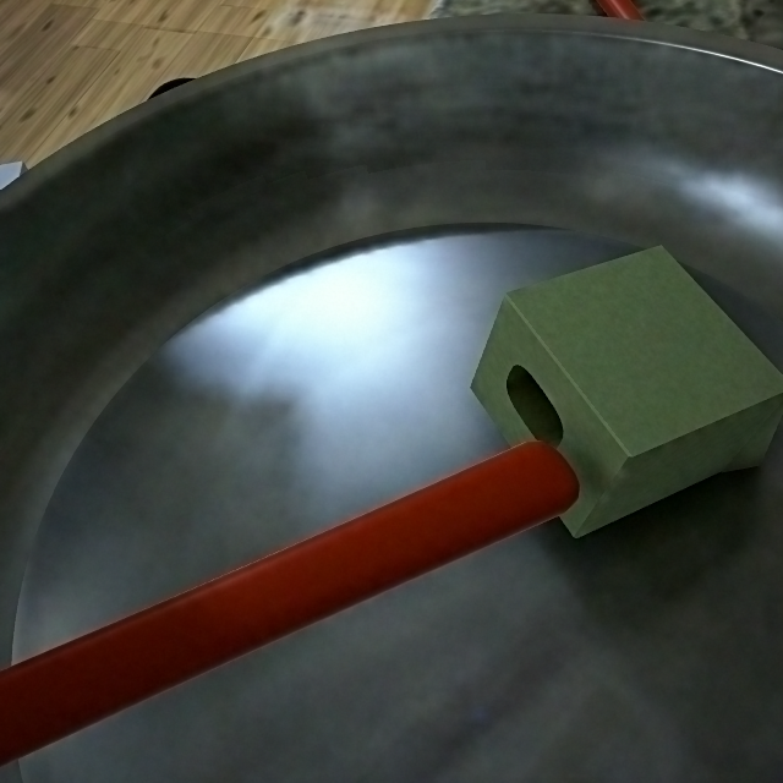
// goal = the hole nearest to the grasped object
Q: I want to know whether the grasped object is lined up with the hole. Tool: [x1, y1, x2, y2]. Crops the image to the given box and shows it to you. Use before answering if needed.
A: [320, 230, 770, 680]
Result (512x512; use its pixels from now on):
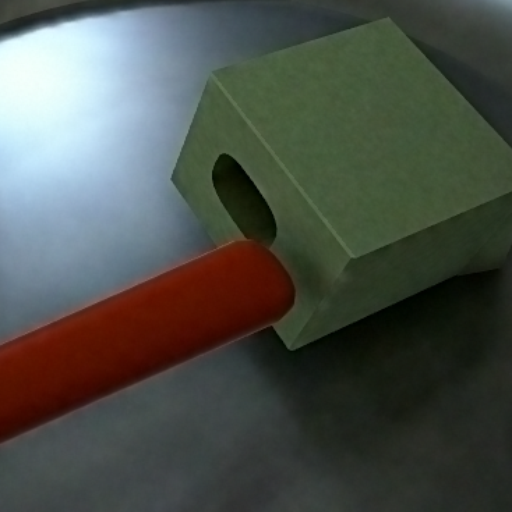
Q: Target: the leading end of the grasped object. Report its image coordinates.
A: [279, 270]
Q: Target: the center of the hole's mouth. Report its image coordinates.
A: [243, 202]
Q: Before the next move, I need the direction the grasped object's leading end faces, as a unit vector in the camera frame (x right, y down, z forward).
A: [0.86, -0.31, 0.42]
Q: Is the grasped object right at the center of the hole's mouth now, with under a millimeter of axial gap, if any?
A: no
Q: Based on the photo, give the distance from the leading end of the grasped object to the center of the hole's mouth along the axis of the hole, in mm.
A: 5.2
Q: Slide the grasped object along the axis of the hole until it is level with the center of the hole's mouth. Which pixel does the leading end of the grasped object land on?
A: [301, 261]
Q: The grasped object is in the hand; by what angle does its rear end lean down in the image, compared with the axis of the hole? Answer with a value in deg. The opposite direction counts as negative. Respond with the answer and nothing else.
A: 1
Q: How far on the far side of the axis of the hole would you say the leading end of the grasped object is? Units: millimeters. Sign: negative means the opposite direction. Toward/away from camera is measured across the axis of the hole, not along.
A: -10.9
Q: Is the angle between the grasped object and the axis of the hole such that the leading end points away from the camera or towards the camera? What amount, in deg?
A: 1 deg away
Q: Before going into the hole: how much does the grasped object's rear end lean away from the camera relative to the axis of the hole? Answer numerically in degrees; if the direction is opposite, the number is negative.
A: -1
